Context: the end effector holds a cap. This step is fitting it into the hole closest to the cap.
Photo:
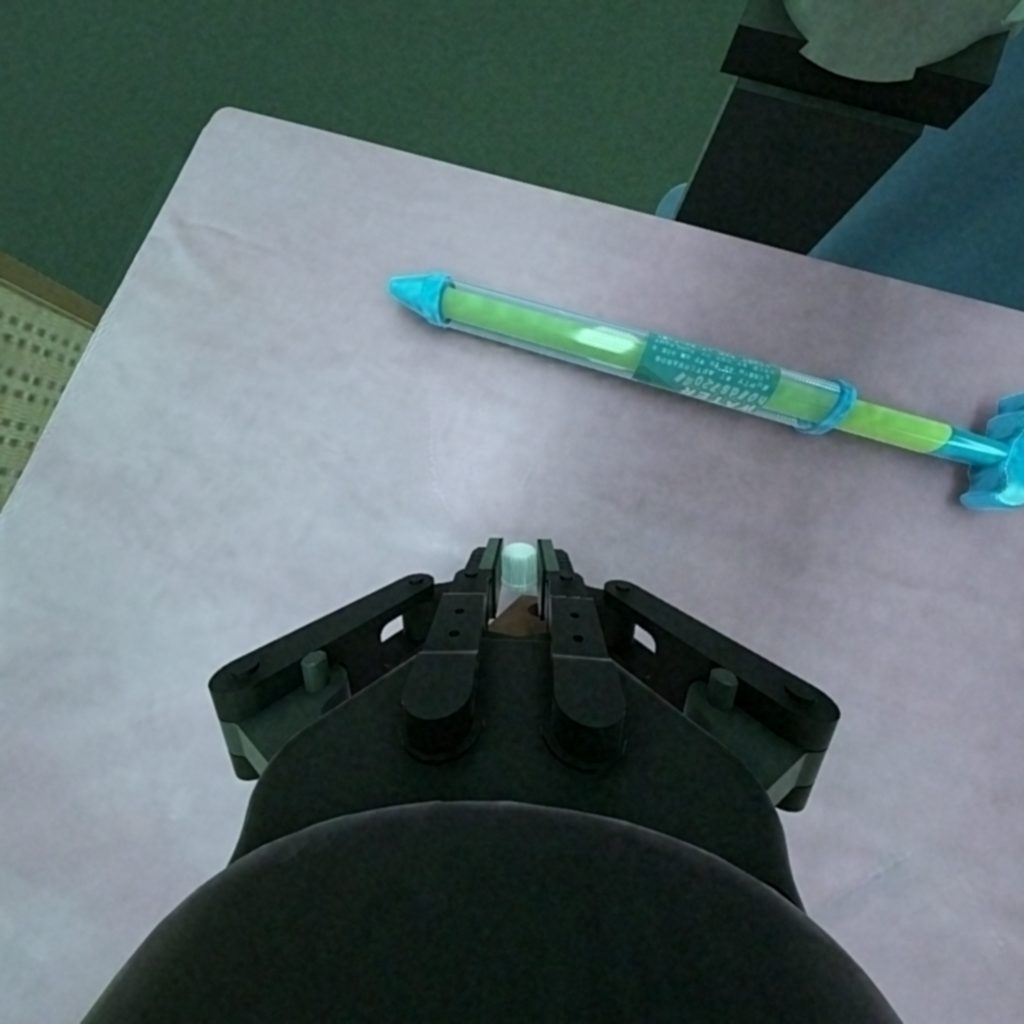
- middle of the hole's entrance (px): (546, 609)
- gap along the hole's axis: 15.8 mm
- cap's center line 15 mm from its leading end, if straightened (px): (518, 550)
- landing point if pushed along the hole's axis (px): (521, 612)
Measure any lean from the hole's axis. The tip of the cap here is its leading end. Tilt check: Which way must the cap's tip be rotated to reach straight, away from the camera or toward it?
The tip must be rotated 14.8° toward the camera.
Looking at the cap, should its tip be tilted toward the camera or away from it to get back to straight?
toward
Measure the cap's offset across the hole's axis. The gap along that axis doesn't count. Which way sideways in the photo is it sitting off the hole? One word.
left
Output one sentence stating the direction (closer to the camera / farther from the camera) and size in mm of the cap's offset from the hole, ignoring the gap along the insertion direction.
The cap is 3.3 mm closer to the camera.
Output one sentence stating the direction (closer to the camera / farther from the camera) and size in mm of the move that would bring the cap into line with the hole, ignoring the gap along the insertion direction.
Move it 3.3 mm farther from the camera.
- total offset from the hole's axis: 12.7 mm
